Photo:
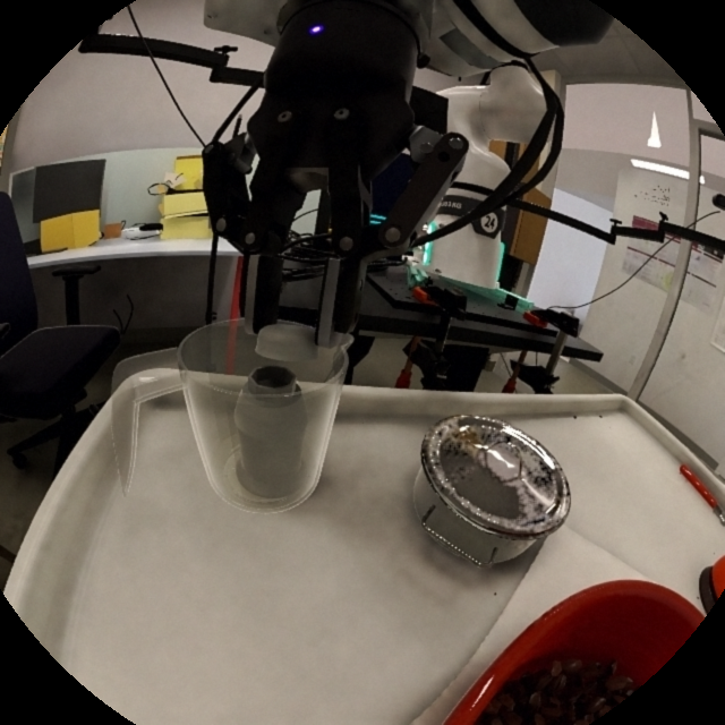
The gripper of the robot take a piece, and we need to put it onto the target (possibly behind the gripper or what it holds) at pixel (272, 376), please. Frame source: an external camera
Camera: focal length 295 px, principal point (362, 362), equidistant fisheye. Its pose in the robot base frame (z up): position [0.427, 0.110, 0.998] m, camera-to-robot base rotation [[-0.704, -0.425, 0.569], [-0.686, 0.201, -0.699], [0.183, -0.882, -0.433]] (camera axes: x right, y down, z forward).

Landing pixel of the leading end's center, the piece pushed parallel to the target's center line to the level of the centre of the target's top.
(285, 379)
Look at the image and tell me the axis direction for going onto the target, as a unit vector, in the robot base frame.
[0.00, 0.00, -1.00]
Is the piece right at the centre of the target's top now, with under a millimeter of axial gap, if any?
No
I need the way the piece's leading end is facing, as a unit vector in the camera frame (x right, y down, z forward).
[-0.15, 0.95, 0.26]
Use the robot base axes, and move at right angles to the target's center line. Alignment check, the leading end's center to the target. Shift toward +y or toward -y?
+y
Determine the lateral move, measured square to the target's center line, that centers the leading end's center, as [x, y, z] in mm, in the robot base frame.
[5.1, 4.2, 0.0]
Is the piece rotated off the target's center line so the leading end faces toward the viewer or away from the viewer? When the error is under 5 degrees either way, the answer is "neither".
Toward
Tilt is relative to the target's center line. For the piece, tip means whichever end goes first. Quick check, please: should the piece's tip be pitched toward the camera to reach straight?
No
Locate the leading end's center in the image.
(287, 351)
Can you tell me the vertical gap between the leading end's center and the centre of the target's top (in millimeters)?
14.7 mm
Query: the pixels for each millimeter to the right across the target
2.0
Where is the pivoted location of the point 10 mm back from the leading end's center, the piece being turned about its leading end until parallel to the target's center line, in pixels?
(289, 331)
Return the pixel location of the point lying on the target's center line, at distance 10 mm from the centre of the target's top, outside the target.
(273, 358)
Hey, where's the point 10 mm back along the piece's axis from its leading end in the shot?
(289, 330)
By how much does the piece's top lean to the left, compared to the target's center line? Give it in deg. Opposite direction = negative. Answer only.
-1
